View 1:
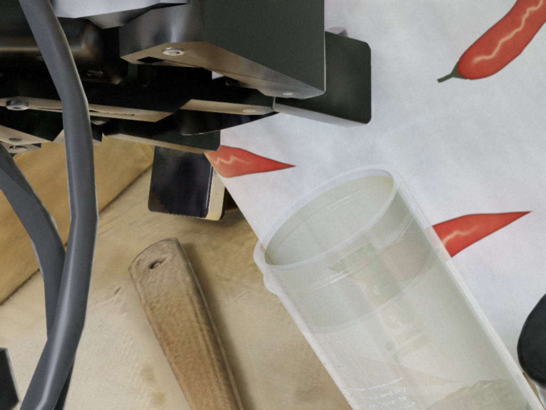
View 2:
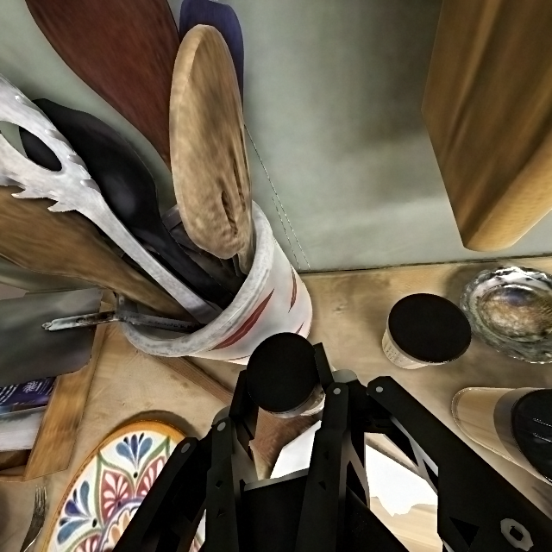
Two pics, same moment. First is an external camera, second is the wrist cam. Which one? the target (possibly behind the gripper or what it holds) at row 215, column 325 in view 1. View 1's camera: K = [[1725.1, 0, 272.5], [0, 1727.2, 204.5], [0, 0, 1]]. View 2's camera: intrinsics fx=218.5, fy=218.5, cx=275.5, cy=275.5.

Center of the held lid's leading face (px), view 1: [270, 102]
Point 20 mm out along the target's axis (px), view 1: [288, 157]
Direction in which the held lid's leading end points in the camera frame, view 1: [0.31, 0.93, 0.18]
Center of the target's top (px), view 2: [300, 381]
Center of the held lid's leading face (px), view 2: [286, 374]
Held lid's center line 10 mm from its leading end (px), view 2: [281, 369]
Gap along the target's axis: 35.0 mm
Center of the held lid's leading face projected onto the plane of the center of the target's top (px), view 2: [299, 375]
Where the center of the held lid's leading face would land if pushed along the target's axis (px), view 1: [335, 206]
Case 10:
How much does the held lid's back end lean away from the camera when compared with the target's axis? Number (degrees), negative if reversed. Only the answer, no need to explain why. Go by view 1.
10
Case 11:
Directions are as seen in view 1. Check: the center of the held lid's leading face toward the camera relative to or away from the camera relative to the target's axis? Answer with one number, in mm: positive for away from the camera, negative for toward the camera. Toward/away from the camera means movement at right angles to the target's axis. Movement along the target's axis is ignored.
2.2
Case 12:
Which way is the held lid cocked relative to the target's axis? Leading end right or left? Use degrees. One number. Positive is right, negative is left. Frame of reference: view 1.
-14
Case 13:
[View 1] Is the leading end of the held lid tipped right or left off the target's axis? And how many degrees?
Left, 14°
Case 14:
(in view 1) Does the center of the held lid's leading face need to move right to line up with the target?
No
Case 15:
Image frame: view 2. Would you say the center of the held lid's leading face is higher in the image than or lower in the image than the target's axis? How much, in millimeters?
Higher, 4.3 mm
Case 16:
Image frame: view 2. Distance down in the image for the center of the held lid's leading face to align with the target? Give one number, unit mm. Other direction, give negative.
4.3
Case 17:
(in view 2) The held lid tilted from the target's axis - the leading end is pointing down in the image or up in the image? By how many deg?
Down, 17°
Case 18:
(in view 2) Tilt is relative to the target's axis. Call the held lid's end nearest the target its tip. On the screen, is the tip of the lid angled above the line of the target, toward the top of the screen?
No
